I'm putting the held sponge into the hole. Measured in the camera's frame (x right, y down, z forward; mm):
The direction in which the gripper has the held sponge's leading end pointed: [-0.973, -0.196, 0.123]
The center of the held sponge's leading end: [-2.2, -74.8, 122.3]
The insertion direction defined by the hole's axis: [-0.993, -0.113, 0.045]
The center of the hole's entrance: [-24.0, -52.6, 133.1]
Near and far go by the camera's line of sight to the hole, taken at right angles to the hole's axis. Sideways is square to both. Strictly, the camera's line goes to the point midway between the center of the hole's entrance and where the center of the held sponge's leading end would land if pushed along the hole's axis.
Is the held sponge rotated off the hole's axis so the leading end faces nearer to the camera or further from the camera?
further
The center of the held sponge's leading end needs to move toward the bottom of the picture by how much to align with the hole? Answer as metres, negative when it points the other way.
0.0264
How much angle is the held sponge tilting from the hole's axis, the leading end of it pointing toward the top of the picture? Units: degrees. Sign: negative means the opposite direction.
2
